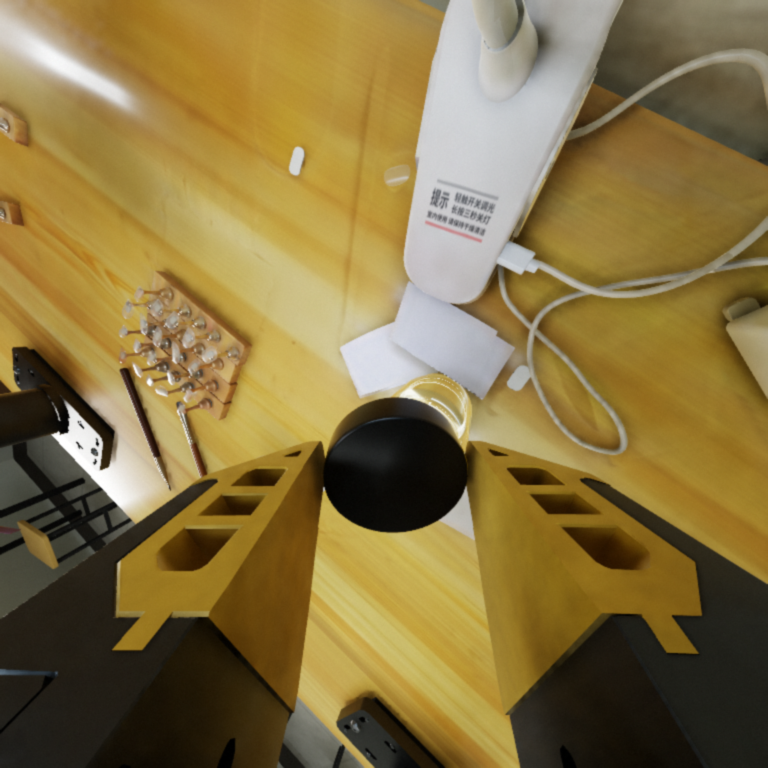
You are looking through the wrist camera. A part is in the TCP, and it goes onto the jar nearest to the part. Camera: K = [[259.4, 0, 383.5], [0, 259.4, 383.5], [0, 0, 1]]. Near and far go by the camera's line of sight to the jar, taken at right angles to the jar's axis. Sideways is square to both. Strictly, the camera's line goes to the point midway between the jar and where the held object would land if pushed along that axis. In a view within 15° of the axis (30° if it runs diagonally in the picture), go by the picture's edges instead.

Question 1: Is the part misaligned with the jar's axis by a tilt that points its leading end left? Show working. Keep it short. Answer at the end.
Leading end at x=393, y=455
10 mm back along its center line: x=395, y=473
If it were straight, that would be at x=384, y=469
The difference has a component of 11.9 px right
At about 2.96 px/mm, that's 11.9 / 2.96 = 4.0 mm
Its rear end leans asin(4.0 / 10) = 24° that way, so its leading end points left
Answer: Yes

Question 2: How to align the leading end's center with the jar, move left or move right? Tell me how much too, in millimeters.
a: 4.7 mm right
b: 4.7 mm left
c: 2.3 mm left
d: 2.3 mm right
a

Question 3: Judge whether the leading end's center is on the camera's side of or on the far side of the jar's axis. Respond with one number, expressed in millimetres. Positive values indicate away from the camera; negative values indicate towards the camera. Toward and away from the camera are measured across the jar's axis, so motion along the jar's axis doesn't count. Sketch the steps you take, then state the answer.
Leading end at x=393, y=455, jar at x=413, y=445
Gap along the axis ≈ 27.7 mm
Pushed straight on, it lands at x=412, y=426
Its miss has a component of 15.0 px towards the camera
Scale that way ≈ 1.83 px/mm
Offset = 15.0 / 1.83 = 8.2 mm
Answer: -8.2
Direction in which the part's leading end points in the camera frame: [-0.02, -0.40, 0.92]
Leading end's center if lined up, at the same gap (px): x=394, y=477
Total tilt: 24°
